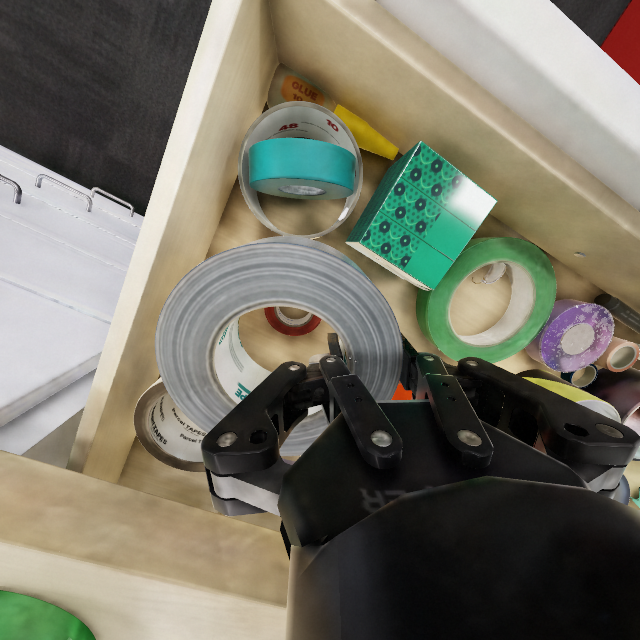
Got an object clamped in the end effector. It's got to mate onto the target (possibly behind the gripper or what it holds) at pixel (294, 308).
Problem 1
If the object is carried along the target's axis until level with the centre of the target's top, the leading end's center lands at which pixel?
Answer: [292, 317]
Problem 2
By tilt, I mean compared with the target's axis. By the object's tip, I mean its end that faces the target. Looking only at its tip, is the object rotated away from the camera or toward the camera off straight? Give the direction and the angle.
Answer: Toward the camera, 4.4°
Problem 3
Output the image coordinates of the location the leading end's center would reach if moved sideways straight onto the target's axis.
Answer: [292, 322]
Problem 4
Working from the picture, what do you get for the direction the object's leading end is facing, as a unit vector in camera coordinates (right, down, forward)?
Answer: [-0.01, -0.38, 0.93]
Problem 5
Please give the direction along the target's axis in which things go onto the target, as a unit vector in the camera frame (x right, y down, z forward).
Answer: [-0.05, -0.31, 0.95]
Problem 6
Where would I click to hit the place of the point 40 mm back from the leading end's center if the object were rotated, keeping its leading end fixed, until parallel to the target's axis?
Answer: [285, 357]
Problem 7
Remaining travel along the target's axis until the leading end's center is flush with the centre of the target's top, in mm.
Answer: Hard to tell from this far: about 29 to 53 mm. A closer look would help.
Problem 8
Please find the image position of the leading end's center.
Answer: [289, 333]
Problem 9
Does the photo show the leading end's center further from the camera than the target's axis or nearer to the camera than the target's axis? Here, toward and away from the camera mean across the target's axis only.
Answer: further
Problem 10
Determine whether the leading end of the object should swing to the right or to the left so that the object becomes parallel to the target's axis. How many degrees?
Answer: left, 1.6°
